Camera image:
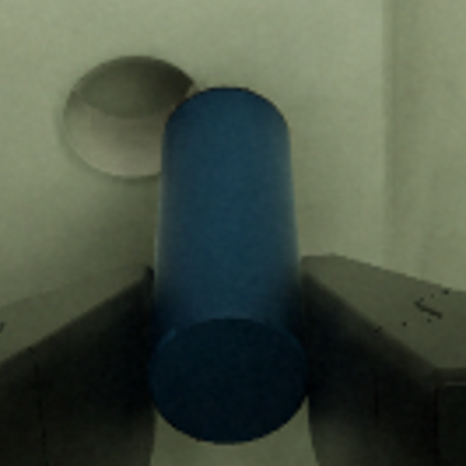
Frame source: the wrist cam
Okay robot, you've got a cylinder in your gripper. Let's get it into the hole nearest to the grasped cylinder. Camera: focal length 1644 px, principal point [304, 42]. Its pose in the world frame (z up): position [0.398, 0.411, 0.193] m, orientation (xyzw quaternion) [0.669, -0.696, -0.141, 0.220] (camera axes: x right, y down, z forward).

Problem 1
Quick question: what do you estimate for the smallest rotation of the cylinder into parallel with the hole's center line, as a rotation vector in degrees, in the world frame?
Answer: [4, -5, 0]
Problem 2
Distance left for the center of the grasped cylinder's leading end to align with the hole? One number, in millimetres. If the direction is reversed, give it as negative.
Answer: 11
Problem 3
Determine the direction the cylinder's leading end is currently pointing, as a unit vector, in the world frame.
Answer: [-0.08, -0.07, -0.99]
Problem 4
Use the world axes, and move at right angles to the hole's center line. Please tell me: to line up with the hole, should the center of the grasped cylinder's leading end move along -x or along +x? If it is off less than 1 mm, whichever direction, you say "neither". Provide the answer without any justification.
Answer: +x
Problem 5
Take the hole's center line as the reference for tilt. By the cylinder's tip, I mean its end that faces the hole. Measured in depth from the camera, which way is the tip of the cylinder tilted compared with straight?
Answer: Away from the camera
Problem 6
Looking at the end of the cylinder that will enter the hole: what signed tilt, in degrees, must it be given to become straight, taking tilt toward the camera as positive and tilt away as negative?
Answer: 5°
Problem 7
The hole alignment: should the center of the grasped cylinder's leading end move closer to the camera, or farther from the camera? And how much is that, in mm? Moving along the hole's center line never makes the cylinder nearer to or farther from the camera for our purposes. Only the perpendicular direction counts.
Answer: 4 mm closer
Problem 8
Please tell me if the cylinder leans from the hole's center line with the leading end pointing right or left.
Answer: right
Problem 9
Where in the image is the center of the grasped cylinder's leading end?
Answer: [226, 141]
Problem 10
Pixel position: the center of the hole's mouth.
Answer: [135, 117]
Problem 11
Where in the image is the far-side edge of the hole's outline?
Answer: [141, 175]
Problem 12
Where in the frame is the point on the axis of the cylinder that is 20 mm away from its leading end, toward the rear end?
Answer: [227, 225]
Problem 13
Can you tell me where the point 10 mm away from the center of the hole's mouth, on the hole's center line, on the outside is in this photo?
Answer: [137, 162]
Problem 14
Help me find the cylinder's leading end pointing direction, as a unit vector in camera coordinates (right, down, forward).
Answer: [-0.05, -0.42, 0.91]
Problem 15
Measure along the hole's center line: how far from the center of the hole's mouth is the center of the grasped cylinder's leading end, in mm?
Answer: 1 mm
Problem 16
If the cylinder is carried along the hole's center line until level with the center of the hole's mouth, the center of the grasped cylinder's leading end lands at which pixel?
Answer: [225, 136]
